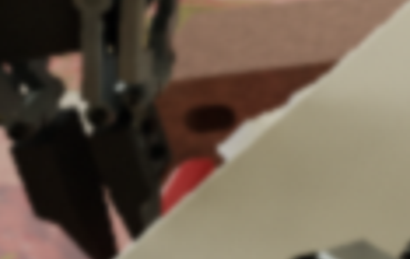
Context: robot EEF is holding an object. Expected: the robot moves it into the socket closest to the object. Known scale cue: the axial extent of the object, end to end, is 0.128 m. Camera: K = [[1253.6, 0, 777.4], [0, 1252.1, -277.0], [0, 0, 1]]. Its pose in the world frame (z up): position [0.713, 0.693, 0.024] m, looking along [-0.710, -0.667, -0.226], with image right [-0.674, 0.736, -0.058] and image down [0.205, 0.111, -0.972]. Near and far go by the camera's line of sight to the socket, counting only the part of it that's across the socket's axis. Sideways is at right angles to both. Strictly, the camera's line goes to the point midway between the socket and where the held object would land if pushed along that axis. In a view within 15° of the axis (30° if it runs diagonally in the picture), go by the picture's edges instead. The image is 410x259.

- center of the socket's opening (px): (209, 118)
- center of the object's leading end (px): (200, 161)
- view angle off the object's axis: 36°
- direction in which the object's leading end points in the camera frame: [-0.09, -0.21, 0.97]
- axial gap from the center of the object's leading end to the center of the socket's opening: 10.4 mm
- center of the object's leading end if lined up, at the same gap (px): (200, 133)
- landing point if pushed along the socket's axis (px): (209, 146)

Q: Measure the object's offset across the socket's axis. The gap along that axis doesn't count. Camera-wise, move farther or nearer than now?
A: Nearer

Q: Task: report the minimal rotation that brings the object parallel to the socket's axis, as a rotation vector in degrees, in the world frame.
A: [0, 0, 1]

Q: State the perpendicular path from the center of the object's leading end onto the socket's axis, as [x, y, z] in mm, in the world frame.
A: [-1.4, 1.2, 11.8]

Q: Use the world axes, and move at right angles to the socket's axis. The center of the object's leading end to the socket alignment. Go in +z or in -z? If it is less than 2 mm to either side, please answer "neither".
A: +z
